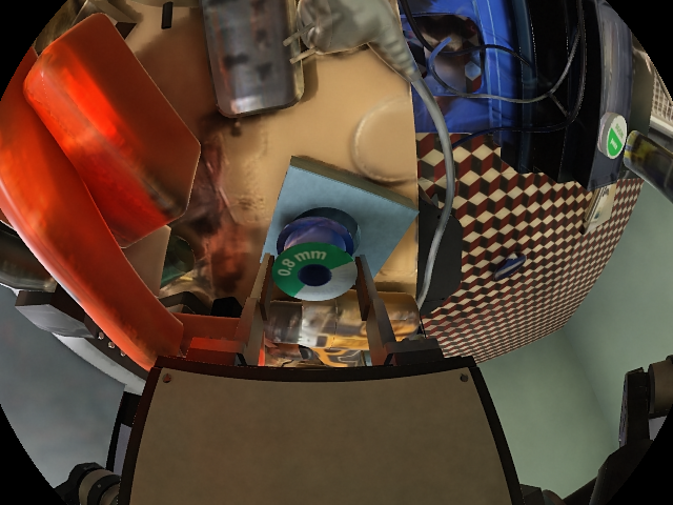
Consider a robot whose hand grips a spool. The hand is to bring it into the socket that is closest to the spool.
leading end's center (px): (315, 247)
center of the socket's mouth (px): (323, 239)
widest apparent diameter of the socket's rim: 75 px
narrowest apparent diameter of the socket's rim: 59 px
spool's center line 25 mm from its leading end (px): (314, 273)
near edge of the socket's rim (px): (322, 207)
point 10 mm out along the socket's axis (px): (324, 247)
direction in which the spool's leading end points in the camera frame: [-0.05, -0.69, 0.72]
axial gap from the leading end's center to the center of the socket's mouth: 13.4 mm
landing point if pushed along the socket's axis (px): (314, 236)

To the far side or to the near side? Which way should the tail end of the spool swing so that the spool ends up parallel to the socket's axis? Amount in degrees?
near side, 3°

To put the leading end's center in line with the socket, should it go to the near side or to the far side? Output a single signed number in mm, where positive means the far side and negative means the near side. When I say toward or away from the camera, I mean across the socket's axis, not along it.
3.3

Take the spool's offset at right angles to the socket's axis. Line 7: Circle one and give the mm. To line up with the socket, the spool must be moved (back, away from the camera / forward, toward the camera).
Back, away from the camera, 3.3 mm

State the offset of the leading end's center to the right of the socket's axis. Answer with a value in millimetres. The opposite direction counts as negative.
-6.8

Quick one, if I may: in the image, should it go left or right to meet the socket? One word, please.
right
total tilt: 3°
